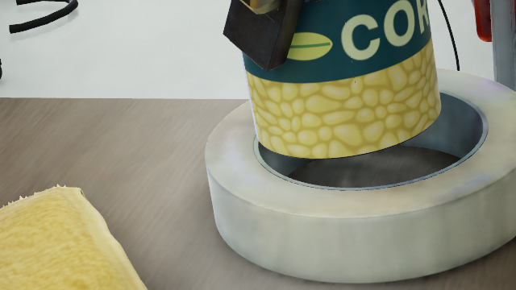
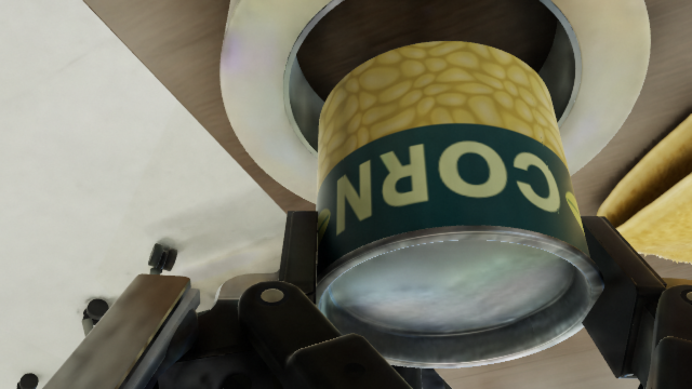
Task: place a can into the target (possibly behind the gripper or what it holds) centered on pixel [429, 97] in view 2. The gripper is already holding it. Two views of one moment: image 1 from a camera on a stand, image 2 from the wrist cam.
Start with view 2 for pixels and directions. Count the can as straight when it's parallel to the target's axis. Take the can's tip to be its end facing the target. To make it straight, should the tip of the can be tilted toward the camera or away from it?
The tip should be tilted 4° away from the camera.
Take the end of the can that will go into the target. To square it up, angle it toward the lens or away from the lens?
Away from the lens
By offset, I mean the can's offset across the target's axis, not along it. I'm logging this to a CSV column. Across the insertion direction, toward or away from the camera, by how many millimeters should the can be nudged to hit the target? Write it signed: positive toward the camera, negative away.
8
